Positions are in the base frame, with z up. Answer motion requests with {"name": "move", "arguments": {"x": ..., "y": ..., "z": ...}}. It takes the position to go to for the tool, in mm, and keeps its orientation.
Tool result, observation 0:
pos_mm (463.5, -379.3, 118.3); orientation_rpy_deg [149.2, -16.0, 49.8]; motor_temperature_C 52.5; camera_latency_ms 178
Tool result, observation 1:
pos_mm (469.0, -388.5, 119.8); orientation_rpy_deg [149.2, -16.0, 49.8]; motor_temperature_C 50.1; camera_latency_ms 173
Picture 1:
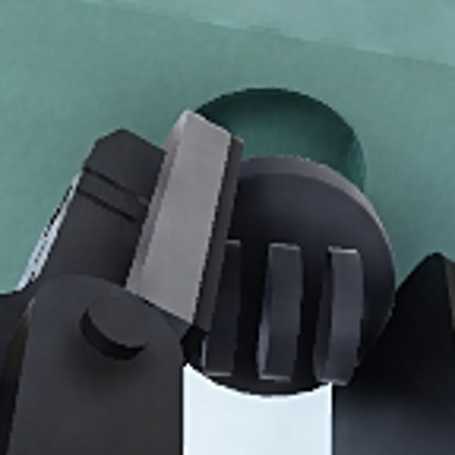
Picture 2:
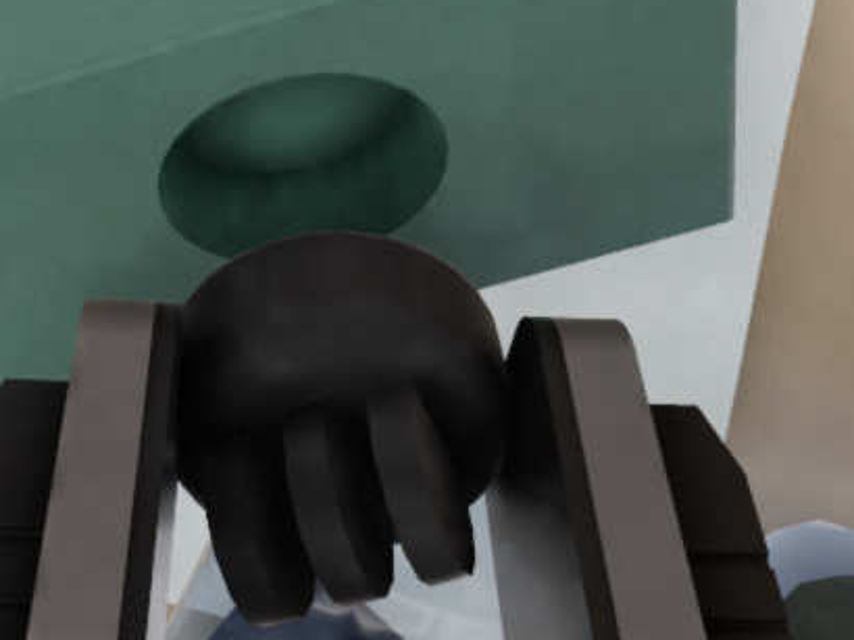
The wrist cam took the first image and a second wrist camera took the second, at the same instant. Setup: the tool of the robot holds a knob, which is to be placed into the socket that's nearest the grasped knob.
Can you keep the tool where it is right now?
{"name": "move", "arguments": {"x": 469.0, "y": -388.5, "z": 119.8}}
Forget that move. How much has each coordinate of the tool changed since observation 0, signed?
(5.5, -9.2, 1.5)
